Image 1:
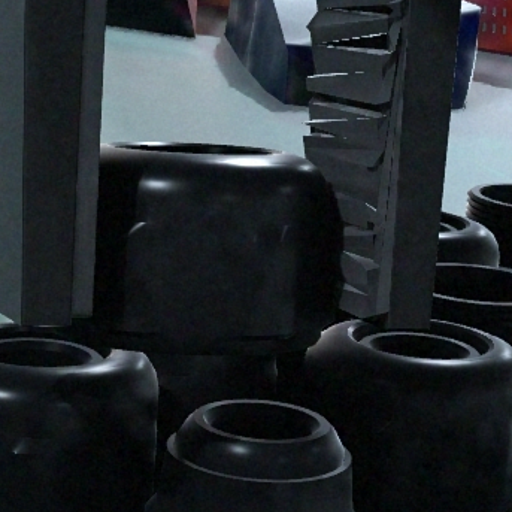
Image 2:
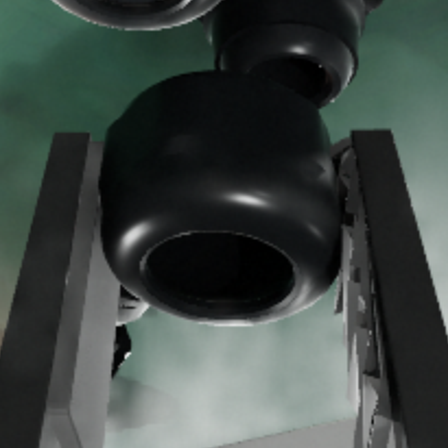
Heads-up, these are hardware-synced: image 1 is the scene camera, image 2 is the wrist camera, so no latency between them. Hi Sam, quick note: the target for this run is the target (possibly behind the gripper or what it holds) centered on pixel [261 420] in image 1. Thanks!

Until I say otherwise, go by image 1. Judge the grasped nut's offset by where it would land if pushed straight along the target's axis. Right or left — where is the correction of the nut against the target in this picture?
Right
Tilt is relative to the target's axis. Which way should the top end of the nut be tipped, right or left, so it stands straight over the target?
It should be tipped right.
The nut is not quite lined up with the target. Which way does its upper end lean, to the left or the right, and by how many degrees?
To the left, 2°
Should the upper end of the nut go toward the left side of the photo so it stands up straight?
No
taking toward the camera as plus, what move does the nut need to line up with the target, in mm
-3.6 mm
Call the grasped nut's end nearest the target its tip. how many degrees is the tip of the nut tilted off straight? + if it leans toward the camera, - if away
+7°
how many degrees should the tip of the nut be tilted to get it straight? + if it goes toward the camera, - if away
-7°
